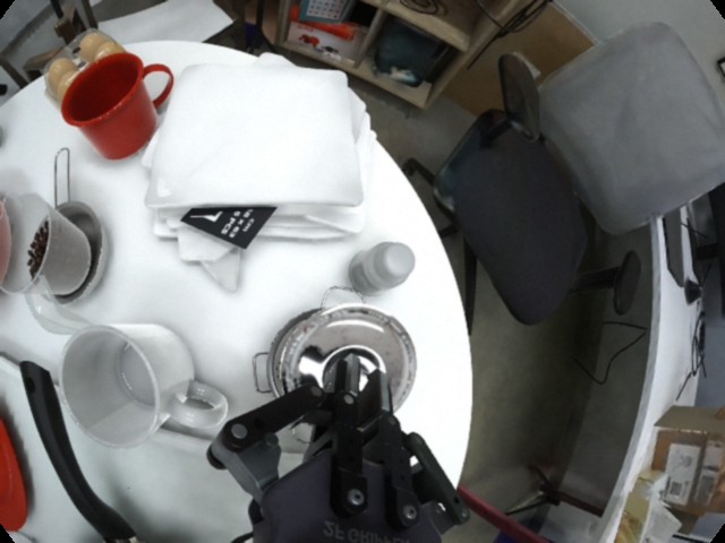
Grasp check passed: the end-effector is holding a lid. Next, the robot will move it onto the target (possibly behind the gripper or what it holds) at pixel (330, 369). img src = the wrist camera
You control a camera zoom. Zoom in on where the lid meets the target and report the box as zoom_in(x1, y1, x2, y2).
zoom_in(200, 270, 420, 490)
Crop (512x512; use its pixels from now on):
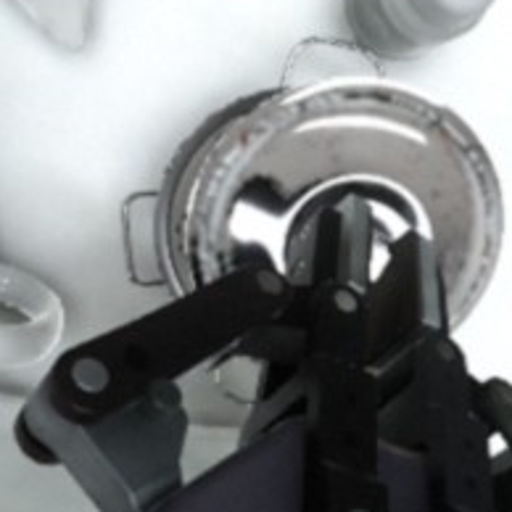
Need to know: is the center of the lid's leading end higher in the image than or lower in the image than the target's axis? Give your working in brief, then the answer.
Leading end at (350, 237), target at (302, 231)
Gap along the axis ≈ 34.4 mm
Pushed straight on, it lands at (324, 221)
Its miss has a component of 9.0 px up in the image
Scale that way ≈ 2.85 px/mm
Offset = 9.0 / 2.85 = 3.2 mm
Answer: Higher
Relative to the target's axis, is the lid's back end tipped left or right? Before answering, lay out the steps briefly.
Leading end at (350, 237)
10 mm back along its center line: (357, 248)
If it were straight, that would be at (359, 243)
The difference has a component of 2.3 px left
At about 3.4 px/mm, that's 2.3 / 3.4 = 0.7 mm
Its back end leans asin(0.7 / 10) = 4° that way, so its leading end points right
Answer: Left
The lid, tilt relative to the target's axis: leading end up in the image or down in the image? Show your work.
Leading end at (350, 237)
10 mm back along its center line: (357, 248)
If it were straight, that would be at (359, 243)
The difference has a component of 5.8 px down in the image
At about 3.41 px/mm, that's 5.8 / 3.41 = 1.7 mm
Its back end leans asin(1.7 / 10) = 10° that way, so its leading end points up in the image
Answer: Up
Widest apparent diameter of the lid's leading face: 320 px
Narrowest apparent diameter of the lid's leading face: 295 px
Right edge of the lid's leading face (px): (501, 231)
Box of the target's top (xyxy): [153, 84, 439, 369]
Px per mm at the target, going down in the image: 2.9
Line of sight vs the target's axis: 15°
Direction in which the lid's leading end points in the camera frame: [-0.23, -0.01, 0.97]
